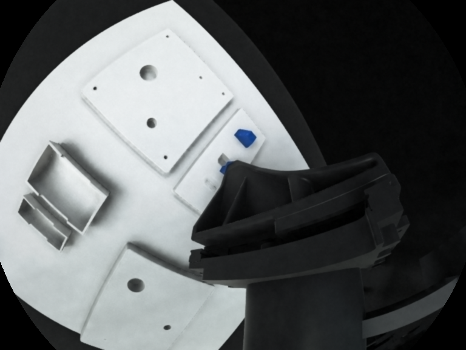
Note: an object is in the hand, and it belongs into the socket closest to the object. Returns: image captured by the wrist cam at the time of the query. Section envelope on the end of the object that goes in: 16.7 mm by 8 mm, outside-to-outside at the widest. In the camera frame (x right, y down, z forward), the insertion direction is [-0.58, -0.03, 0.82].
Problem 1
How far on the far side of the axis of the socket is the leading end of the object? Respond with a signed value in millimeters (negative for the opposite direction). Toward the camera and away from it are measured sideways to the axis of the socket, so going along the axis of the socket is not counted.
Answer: -0.6

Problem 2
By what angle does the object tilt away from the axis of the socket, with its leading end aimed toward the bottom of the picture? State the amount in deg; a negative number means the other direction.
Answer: 0

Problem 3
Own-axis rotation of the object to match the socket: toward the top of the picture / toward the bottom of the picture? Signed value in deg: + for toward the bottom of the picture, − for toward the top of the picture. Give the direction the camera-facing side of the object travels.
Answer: -5
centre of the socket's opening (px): (226, 163)
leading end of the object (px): (226, 172)
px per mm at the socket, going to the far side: 0.8
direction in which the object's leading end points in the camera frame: [-0.63, -0.03, 0.78]
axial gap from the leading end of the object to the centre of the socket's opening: 1.6 mm
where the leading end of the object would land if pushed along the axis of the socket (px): (225, 172)
